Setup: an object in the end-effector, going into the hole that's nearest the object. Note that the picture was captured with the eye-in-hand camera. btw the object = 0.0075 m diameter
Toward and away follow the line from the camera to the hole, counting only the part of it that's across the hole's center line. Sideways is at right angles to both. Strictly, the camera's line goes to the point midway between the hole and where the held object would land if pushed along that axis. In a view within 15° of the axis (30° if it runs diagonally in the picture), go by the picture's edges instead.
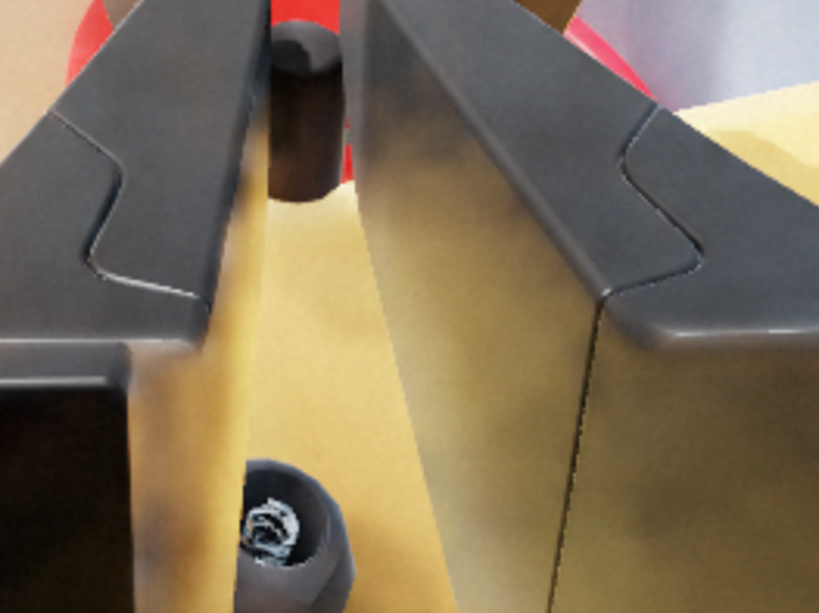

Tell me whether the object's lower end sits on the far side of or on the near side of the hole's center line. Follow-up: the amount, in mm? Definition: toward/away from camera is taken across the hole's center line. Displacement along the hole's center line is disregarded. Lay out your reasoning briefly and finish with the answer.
Bottom at (294, 175), hole at (277, 517)
Gap along the axis ≈ 35.7 mm
Pushed straight in, it lands at (204, 431)
Its miss has a component of 48.0 px to the far side
Scale that way ≈ 9.42 px/mm
Offset = 48.0 / 9.42 = 5.1 mm
Answer: 5.1 mm to the far side
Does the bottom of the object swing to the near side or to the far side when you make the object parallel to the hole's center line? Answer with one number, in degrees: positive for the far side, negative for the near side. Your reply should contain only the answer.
3
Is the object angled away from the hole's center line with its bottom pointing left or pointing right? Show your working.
Bottom at (294, 175)
10 mm back along its center line: (298, 73)
If it were straight, that would be at (326, 86)
The difference has a component of 31.0 px left
At about 13.06 px/mm, that's 31.0 / 13.06 = 2.4 mm
Its rear end leans asin(2.4 / 10) = 14° that way, so its bottom points right
Answer: right
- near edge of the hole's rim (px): (262, 560)
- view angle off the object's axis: 51 deg
